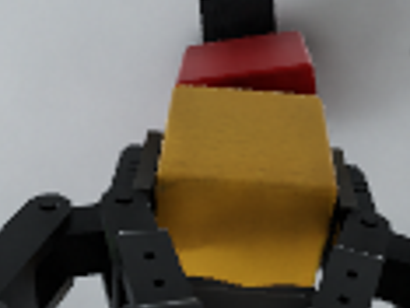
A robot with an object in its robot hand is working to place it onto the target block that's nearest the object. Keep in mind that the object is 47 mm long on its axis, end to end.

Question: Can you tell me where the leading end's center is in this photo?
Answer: (241, 148)
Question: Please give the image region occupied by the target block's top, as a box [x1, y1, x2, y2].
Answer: [173, 65, 326, 208]
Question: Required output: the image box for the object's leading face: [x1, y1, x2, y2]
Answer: [170, 82, 322, 207]
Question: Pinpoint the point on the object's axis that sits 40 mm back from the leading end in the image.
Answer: (240, 231)
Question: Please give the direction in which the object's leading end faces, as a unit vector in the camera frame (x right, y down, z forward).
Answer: [0.10, -0.65, 0.76]
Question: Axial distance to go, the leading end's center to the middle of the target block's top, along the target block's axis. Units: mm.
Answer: Unclear from this far: about 0 to 24 mm. A closer look would help.
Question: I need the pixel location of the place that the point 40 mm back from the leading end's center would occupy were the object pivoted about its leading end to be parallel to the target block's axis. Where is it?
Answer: (242, 208)
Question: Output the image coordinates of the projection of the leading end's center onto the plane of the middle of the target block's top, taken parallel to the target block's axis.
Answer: (241, 140)
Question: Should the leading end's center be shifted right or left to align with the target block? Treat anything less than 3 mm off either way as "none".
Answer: right
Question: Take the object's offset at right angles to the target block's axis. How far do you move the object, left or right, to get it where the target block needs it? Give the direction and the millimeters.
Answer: 4 mm right
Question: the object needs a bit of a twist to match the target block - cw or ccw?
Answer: ccw
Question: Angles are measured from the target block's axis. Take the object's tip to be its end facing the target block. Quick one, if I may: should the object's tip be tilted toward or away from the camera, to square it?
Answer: Away
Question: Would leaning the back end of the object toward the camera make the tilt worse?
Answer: No
